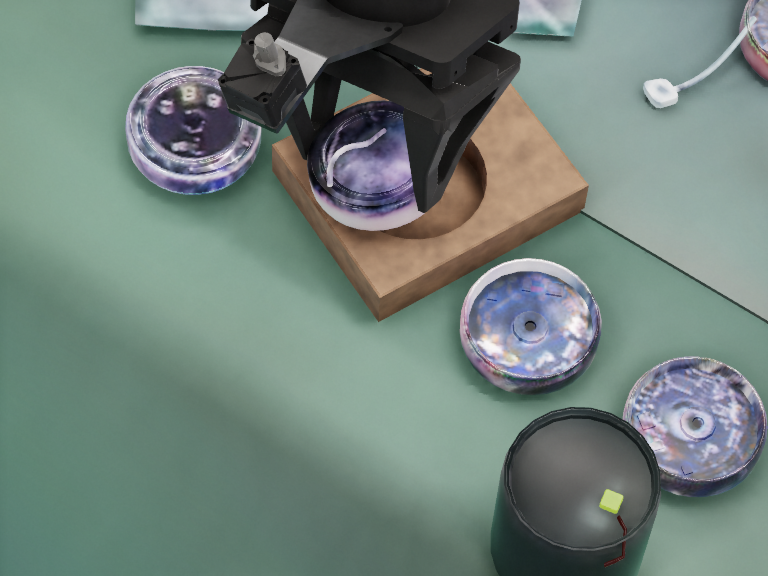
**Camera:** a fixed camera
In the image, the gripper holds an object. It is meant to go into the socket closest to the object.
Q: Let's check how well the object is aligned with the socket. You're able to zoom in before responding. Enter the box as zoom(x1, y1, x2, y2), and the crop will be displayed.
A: zoom(150, 0, 570, 420)
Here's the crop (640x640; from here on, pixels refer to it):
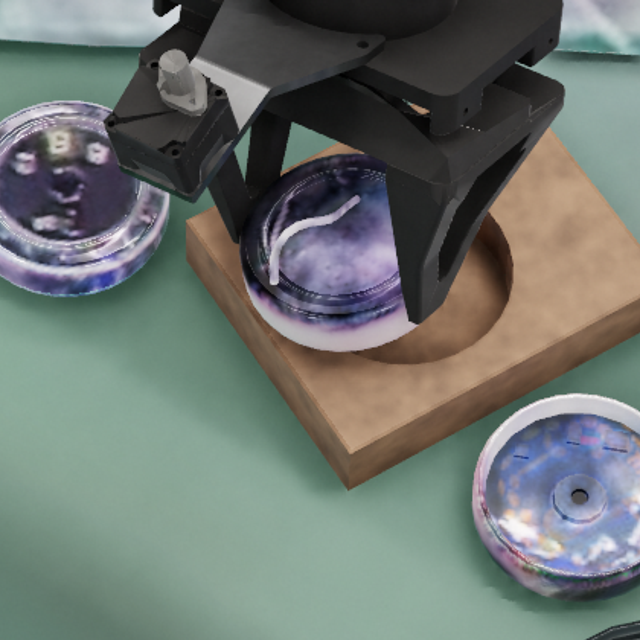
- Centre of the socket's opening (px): (403, 268)
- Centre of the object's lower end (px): (351, 267)
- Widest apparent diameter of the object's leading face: 205 px
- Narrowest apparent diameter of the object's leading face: 163 px
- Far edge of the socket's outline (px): (408, 175)
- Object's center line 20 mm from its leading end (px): (342, 228)
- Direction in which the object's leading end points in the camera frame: [0.13, 0.55, 0.82]
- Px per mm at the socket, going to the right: 3.3
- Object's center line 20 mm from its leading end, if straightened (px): (352, 233)
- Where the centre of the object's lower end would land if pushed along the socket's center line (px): (350, 282)
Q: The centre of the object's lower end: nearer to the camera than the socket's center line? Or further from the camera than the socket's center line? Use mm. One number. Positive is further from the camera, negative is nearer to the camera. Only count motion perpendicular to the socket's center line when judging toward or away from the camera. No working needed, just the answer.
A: -5.9
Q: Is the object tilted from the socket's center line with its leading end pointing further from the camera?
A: No
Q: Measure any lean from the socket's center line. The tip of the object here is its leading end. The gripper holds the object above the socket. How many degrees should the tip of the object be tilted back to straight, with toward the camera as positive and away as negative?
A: -5°
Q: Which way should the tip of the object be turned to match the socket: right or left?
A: Left
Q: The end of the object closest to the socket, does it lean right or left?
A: It leans right.
